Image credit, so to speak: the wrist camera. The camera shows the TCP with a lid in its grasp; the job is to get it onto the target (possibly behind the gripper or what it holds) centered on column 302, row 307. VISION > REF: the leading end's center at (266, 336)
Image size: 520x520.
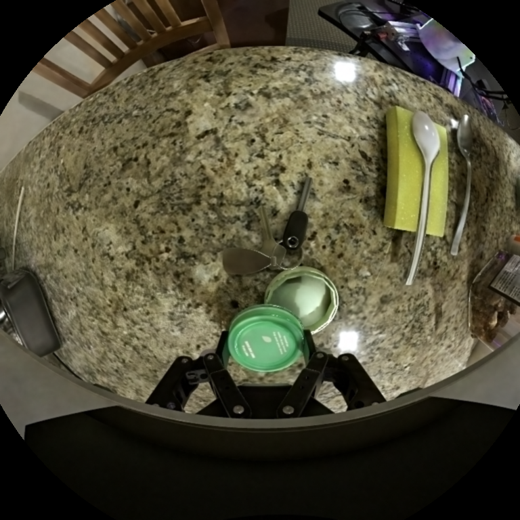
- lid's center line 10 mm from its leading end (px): (266, 343)
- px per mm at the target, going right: 1.1
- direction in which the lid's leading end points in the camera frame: [0.03, -0.29, 0.96]
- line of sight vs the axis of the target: 30 degrees
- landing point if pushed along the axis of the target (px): (266, 336)
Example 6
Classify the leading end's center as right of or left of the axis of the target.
left
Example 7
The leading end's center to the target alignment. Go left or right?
right
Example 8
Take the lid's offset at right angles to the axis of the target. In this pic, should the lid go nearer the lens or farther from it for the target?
Nearer
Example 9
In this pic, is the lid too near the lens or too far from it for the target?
Too far
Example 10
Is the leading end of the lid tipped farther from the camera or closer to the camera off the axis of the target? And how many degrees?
1 degree closer
